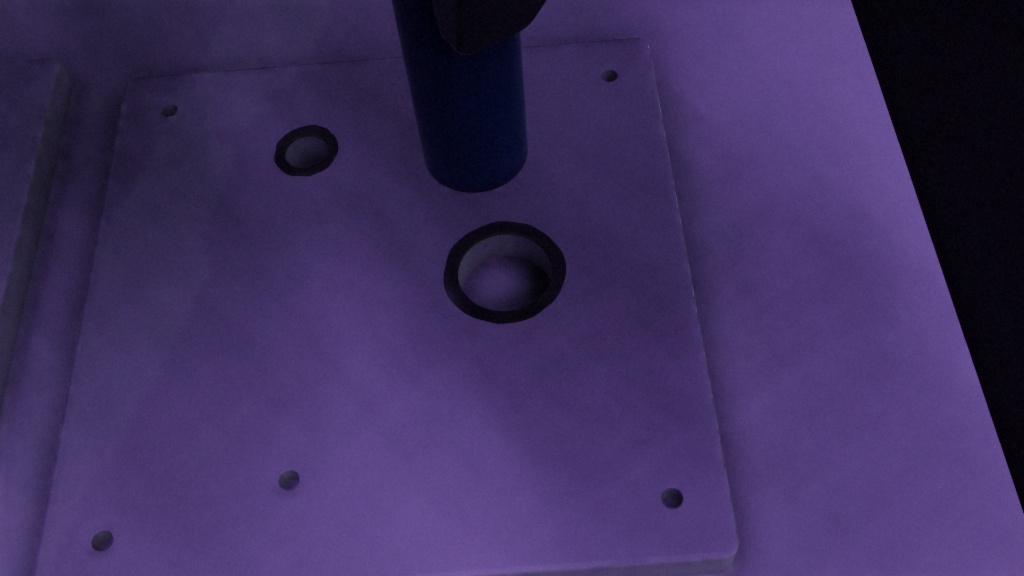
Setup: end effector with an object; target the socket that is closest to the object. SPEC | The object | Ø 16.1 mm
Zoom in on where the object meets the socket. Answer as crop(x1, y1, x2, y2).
crop(240, 0, 650, 410)
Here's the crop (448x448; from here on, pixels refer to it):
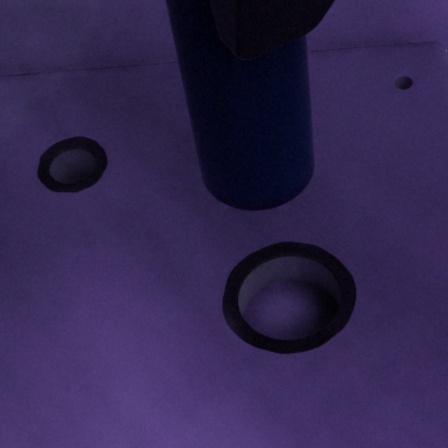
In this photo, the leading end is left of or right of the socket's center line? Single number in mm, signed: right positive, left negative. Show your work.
Leading end at (257, 166), socket at (289, 295)
Gap along the axis ≈ 33.1 mm
Pushed straight in, it lands at (273, 295)
Its miss has a component of 15.6 px left
Scale that way ≈ 6.05 px/mm
Offset = 15.6 / 6.05 = 2.6 mm
Answer: -2.6
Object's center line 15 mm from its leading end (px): (247, 93)
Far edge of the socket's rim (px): (284, 253)
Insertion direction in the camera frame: [0.05, 0.53, 0.85]
